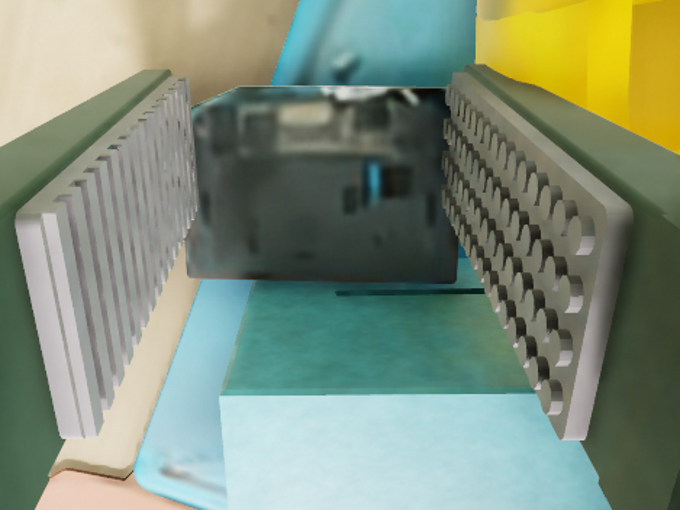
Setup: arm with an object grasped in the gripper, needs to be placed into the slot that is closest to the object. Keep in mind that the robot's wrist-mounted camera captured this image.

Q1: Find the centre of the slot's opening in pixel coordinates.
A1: [480, 291]

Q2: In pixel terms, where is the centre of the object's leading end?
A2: [317, 281]

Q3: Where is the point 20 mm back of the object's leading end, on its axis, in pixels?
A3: [316, 166]

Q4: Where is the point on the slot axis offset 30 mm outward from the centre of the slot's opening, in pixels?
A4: [494, 106]

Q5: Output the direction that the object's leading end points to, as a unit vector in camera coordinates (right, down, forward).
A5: [0.02, 0.96, 0.29]

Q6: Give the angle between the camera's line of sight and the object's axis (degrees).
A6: 77°

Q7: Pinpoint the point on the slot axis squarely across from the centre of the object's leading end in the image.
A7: [480, 288]

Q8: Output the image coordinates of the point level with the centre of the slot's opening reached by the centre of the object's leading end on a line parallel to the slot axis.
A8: [318, 283]

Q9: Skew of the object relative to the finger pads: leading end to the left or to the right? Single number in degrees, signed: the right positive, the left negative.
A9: 1

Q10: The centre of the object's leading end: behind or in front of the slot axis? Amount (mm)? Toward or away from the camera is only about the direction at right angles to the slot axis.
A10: behind, 2.4 mm

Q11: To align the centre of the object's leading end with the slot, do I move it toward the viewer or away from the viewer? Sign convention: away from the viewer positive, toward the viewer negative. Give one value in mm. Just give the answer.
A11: -2.4

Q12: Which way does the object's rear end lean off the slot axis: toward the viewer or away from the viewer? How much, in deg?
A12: away, 6°

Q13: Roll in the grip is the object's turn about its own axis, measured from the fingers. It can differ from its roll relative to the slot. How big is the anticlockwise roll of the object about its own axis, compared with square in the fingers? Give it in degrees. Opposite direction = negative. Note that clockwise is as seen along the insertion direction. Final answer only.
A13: -7

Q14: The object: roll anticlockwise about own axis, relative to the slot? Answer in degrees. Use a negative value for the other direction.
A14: -6
